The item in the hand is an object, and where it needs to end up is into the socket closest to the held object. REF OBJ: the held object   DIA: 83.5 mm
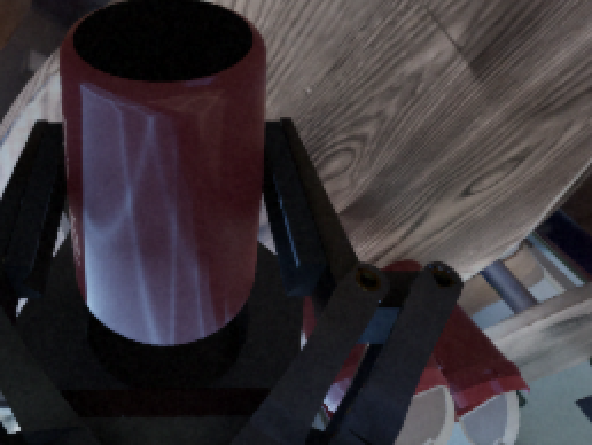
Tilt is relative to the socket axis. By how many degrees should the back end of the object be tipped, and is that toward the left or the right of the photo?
3°, toward the right.

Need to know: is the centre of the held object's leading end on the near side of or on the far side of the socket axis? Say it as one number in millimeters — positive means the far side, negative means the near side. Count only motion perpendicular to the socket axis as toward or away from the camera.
5

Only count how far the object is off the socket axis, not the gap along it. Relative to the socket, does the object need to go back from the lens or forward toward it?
Forward toward the lens, 5 mm.
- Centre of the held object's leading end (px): [165, 253]
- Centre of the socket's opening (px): [166, 303]
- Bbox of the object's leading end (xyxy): [76, 187, 255, 345]
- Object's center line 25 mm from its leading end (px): [164, 220]
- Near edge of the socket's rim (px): [158, 395]
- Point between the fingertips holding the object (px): [163, 119]
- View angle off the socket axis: 28°
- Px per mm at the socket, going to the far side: 1.8
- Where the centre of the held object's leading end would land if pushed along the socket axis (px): [162, 295]
